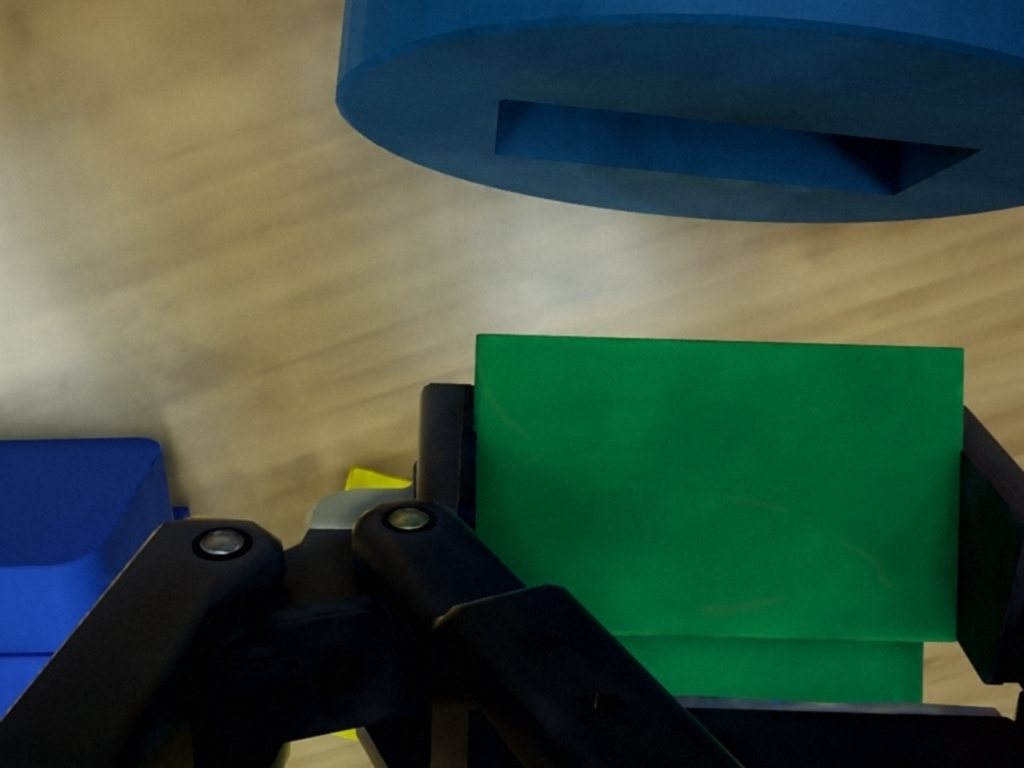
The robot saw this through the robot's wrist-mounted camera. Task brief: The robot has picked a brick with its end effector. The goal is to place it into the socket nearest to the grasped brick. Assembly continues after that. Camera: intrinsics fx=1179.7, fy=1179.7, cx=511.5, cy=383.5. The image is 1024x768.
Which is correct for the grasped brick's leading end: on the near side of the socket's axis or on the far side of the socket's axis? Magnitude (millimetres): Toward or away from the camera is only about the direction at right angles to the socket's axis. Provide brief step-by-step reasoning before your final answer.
Leading end at [699, 348], socket at [716, 152]
Gap along the axis ≈ 29.9 mm
Pushed straight in, it lands at [718, 137]
Its miss has a component of 14.6 px to the near side
Scale that way ≈ 1.68 px/mm
Offset = 14.6 / 1.68 = 8.7 mm
So: near side, 8.7 mm

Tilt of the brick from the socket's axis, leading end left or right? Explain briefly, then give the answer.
Leading end at [699, 348]
30 mm back along its center line: [694, 562]
If it were straight, that would be at [680, 561]
The difference has a component of 14.8 px right
At about 7.24 px/mm, that's 14.8 / 7.24 = 2.0 mm
Its rear end leans asin(2.0 / 30) = 4° that way, so its leading end points left
So: left

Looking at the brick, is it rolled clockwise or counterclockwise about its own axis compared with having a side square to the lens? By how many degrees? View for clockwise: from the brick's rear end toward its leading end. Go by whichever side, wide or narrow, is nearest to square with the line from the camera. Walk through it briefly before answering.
Across its leading end, its midline runs from [475, 341] to [920, 354]
Square to the camera, that would run from [479, 344] to [933, 352]
So it's rolled about 11° clockwise
So: clockwise, 11°

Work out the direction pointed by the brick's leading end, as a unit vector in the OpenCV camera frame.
[0.03, -1.00, 0.03]

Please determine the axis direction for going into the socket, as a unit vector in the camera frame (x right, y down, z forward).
[0.10, -0.99, 0.03]
